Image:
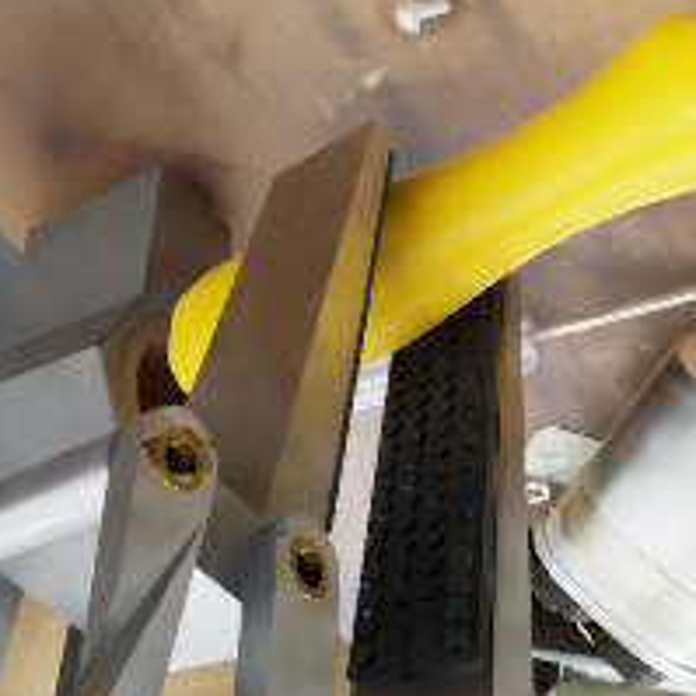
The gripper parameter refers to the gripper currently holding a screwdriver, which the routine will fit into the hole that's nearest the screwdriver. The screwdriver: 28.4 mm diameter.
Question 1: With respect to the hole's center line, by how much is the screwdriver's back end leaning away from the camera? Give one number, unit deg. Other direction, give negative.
-7
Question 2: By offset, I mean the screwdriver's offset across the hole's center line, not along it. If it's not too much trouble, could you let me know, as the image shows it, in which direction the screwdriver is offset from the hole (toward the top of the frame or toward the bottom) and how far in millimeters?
Toward the top of the frame, 8 mm
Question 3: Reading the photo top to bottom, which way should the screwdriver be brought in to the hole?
Toward the bottom
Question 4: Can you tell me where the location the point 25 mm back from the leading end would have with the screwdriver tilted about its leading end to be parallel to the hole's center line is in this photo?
(307, 328)
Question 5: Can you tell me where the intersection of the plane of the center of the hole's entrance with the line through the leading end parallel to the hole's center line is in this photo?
(152, 381)
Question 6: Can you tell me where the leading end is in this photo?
(195, 367)
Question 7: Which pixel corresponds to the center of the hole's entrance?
(185, 411)
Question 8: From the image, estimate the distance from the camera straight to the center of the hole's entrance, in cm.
20.8 cm
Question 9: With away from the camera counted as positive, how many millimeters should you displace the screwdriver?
8 mm
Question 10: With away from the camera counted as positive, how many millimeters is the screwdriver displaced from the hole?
-8 mm
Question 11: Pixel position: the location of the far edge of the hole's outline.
(222, 398)
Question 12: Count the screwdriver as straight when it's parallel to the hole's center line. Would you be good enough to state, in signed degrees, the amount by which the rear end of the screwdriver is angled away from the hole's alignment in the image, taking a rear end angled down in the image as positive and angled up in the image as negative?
-7°
